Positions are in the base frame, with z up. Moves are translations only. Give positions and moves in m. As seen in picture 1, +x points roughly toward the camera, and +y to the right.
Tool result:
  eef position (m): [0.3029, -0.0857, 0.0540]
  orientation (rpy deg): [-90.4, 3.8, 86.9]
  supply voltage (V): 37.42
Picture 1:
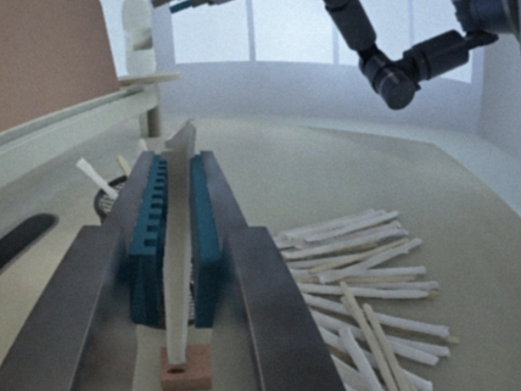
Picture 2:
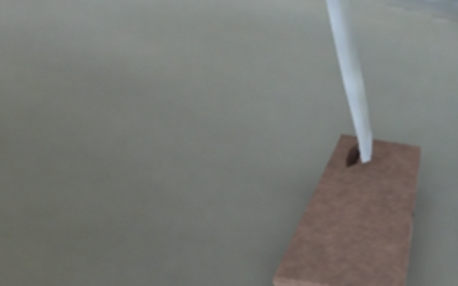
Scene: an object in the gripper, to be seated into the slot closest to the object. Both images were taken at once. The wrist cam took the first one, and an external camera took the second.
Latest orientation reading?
[-90.4, 3.8, 86.9]
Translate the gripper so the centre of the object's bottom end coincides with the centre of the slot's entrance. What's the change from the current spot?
[0.0046, -0.0007, -0.0024]
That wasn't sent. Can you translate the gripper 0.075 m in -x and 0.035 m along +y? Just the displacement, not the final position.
[-0.0750, 0.0350, 0.0000]
